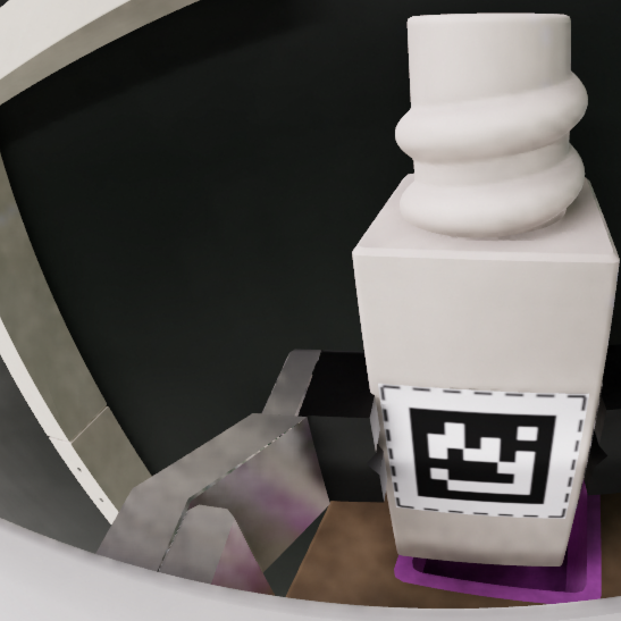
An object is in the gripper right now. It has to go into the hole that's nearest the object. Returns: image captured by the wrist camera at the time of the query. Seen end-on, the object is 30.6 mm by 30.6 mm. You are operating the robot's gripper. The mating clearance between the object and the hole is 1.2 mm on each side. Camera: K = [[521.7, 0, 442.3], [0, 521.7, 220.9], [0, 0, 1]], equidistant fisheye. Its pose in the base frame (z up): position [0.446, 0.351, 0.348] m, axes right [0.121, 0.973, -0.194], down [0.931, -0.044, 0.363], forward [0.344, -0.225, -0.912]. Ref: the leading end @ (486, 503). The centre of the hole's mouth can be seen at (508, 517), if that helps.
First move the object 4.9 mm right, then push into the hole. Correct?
No. Swing the object's tail end 4° right, pivoting on its leading end. Roll it 3° clockwise, as seen from its tail end. Then make that move, and slide it straight in.
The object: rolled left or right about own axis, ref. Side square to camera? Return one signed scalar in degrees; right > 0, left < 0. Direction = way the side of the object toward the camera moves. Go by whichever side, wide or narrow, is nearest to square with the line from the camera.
-3
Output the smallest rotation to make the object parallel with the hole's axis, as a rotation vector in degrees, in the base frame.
[0, -1, -4]
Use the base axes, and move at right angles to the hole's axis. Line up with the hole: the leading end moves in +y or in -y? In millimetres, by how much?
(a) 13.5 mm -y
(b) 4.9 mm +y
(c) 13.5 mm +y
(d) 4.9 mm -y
b
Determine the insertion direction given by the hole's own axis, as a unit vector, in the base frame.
[0.99, -0.16, 0.00]
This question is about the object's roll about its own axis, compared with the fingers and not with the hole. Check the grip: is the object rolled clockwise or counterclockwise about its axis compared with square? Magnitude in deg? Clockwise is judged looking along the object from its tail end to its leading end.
Clockwise, 7°
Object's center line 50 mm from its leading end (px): (490, 287)
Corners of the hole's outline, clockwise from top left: (444, 451), (586, 468), (586, 593), (409, 570)
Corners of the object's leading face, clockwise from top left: (424, 445), (559, 452), (562, 568), (396, 556)
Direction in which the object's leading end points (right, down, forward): [0.03, 0.93, 0.37]
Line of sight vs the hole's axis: 36°
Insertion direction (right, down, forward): [-0.04, 0.93, 0.38]
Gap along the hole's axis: 4.3 mm
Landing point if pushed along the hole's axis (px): (484, 515)
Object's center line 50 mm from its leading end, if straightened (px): (514, 287)
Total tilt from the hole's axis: 4°
